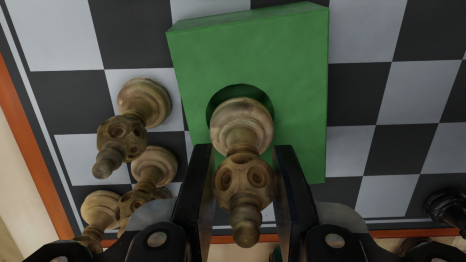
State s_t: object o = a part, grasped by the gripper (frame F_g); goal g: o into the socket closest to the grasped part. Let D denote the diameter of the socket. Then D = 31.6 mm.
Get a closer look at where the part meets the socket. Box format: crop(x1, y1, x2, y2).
crop(130, 2, 390, 262)
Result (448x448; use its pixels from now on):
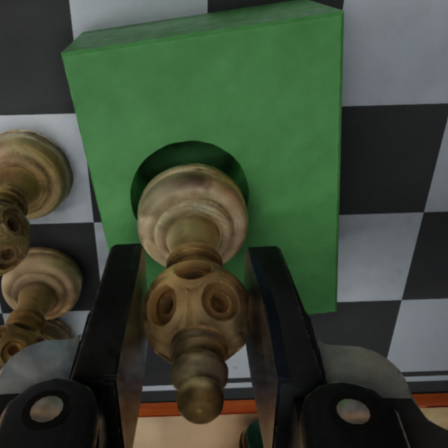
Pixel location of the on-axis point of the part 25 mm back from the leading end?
x=195, y=261
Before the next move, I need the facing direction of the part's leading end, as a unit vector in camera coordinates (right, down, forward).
[-0.01, -0.48, 0.88]
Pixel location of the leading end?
x=191, y=210
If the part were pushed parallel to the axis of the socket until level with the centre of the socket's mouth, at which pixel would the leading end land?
x=191, y=210
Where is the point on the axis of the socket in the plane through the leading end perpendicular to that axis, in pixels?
x=189, y=198
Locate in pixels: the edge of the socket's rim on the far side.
x=195, y=248
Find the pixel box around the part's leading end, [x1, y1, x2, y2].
[138, 161, 244, 255]
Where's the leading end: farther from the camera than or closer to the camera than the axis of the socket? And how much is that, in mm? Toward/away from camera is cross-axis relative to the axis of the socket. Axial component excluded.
4 mm farther
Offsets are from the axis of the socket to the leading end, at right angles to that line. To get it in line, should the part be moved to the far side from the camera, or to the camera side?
To the camera side, 4 mm.
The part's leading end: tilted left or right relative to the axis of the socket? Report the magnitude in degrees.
1.2° right
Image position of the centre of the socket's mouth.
x=189, y=197
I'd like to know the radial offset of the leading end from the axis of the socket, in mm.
4
